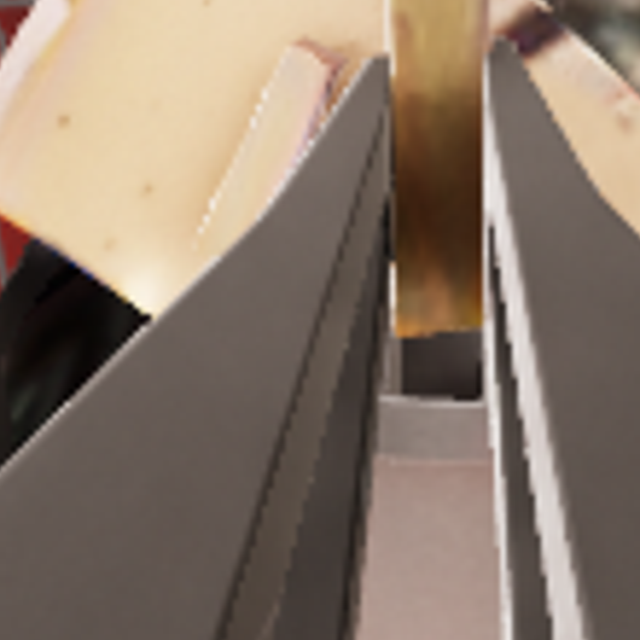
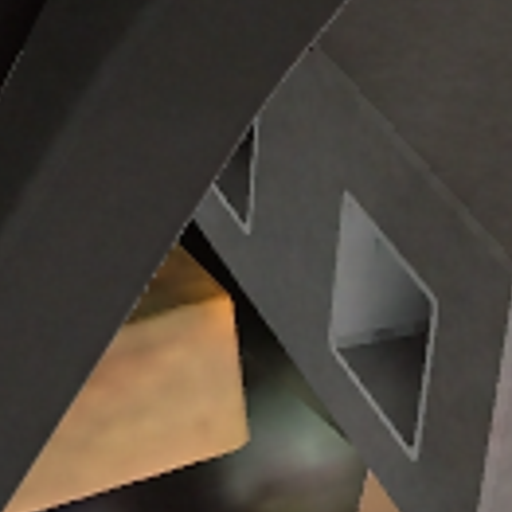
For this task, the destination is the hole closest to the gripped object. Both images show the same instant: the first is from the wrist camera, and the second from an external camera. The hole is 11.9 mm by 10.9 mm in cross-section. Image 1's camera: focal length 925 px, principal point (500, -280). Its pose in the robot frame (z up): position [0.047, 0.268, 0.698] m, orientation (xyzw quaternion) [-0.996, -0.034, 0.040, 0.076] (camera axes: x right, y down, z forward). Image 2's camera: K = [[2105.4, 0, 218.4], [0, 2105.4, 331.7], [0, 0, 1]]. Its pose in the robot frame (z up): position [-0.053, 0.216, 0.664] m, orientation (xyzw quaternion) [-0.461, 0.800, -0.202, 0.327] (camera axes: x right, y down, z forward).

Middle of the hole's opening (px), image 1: (437, 356)
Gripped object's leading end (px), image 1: (438, 299)
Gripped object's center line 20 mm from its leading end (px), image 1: (437, 153)
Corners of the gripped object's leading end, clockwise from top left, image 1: (391, 272), (477, 263), (488, 329), (393, 339)
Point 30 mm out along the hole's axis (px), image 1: (440, 165)
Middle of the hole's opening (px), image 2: (379, 325)
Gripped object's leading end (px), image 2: (208, 334)
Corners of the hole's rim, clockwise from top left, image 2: (347, 199), (433, 303), (413, 453), (332, 344)
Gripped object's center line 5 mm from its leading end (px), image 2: (128, 358)
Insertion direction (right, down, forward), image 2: [0.93, -0.17, 0.33]
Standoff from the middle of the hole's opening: 11.2 mm
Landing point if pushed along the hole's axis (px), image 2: (381, 303)
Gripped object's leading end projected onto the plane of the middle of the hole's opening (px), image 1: (436, 368)
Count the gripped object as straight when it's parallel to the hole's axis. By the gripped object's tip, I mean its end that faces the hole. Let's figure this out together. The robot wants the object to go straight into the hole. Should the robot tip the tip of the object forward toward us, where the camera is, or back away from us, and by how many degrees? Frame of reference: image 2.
Back away from us, 3 degrees.
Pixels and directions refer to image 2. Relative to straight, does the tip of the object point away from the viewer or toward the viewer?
toward
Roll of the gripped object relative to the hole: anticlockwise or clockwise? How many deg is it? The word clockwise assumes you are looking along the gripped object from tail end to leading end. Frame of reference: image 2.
10° anticlockwise
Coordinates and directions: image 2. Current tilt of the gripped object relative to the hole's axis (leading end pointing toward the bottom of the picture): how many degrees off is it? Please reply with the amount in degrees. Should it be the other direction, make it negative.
-6
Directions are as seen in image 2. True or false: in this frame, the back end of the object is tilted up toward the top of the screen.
False
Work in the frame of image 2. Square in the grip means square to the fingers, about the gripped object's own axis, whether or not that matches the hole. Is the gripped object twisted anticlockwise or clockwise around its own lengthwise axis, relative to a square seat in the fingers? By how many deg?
6° anticlockwise
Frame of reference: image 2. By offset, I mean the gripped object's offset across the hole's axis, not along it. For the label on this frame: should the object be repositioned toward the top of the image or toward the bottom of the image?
Bottom
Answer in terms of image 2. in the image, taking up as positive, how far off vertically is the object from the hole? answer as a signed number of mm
+1.3 mm
